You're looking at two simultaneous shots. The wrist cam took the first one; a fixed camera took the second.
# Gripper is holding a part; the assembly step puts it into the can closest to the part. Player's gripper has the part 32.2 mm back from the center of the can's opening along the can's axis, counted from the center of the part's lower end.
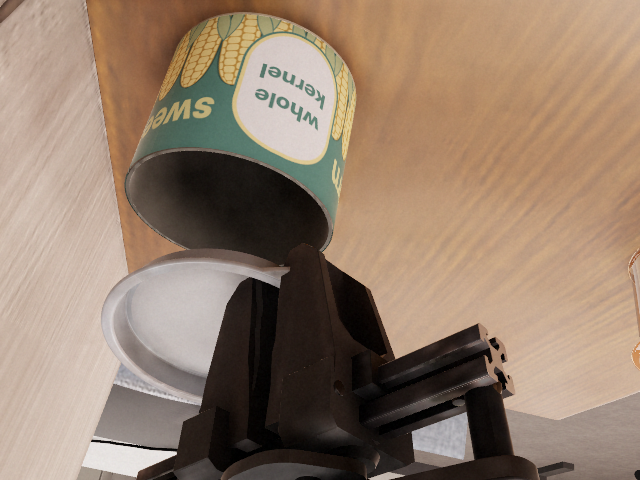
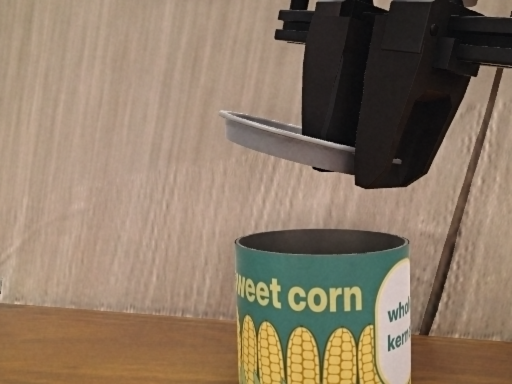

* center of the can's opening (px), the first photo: (229, 215)
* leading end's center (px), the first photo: (226, 320)
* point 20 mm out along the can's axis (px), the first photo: (213, 272)
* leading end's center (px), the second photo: (303, 155)
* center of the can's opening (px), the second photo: (320, 240)
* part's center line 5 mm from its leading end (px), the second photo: (307, 142)
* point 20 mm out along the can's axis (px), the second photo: (318, 187)
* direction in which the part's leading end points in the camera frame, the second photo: [-0.24, 0.96, 0.18]
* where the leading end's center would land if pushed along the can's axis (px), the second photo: (305, 243)
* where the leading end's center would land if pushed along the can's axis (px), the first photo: (251, 226)

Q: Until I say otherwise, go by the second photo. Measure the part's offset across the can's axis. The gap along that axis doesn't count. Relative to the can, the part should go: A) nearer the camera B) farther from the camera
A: B

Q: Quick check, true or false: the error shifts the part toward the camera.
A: True

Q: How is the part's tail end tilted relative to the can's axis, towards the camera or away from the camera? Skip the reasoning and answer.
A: towards

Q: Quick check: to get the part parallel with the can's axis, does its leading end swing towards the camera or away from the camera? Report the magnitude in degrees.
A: towards, 5°

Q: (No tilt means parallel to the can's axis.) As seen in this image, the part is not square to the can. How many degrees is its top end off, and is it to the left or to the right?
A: 16 degrees, to the right

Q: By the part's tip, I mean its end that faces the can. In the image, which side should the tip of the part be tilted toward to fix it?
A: Right
